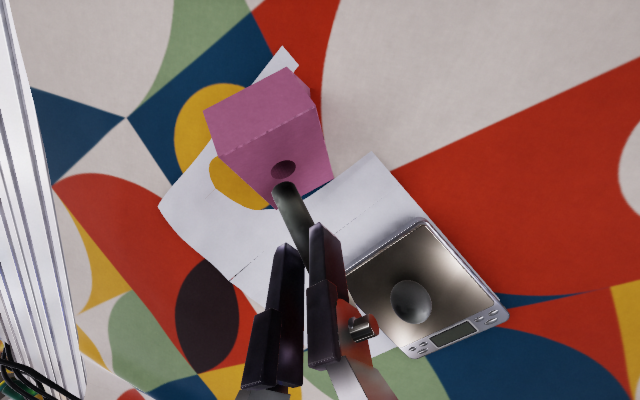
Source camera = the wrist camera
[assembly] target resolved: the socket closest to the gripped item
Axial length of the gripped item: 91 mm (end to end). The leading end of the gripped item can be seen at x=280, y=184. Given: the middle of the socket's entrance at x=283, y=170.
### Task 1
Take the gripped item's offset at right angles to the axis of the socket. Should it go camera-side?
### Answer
Yes.
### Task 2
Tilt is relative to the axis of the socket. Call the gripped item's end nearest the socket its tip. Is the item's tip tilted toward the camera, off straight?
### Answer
Yes.
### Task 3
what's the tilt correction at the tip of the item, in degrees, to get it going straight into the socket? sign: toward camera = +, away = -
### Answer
-12°
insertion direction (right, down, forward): [-0.45, -0.78, 0.43]
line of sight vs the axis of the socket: 53°
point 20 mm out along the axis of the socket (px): x=296, y=194
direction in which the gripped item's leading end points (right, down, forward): [-0.46, -0.86, 0.24]
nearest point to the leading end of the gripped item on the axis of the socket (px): x=287, y=177
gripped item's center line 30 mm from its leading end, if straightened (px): x=300, y=224
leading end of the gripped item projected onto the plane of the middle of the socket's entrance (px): x=276, y=176
